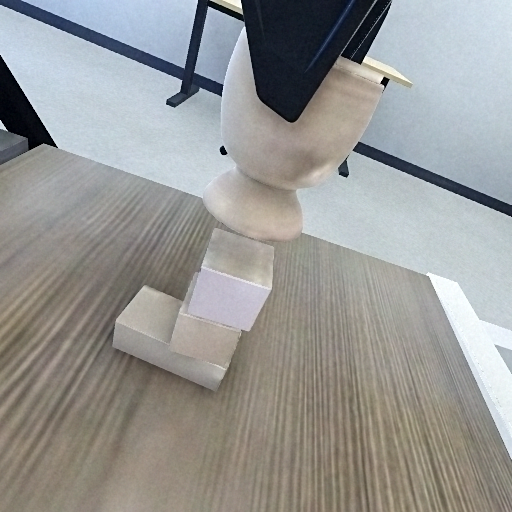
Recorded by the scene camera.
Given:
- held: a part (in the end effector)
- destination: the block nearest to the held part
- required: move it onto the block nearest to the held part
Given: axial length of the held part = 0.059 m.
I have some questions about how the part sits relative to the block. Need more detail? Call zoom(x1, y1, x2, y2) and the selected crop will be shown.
zoom(110, 90, 360, 340)
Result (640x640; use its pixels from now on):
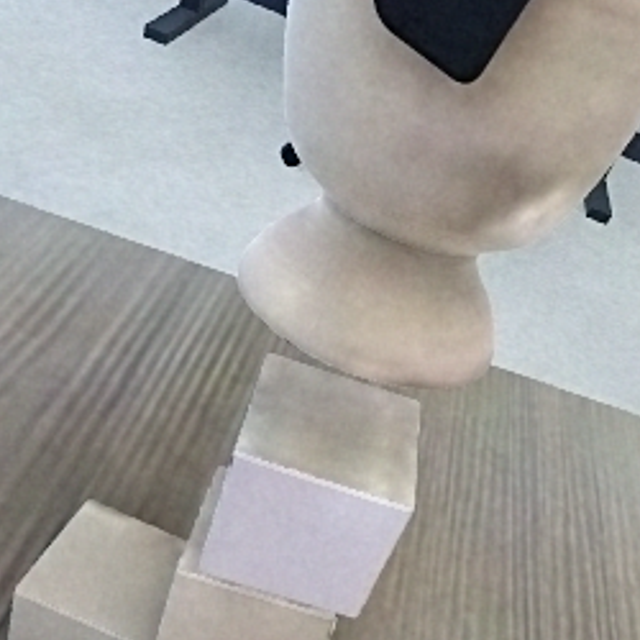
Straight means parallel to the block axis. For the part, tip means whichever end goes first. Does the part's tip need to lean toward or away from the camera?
It needs to lean away from the camera.
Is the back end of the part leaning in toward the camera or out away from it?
away
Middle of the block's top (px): x=338, y=422
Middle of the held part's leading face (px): x=365, y=313
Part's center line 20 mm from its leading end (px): x=412, y=192
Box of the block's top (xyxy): [234, 347, 424, 508]
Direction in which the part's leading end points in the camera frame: [-0.34, 0.79, 0.52]
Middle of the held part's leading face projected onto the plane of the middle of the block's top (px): x=325, y=413
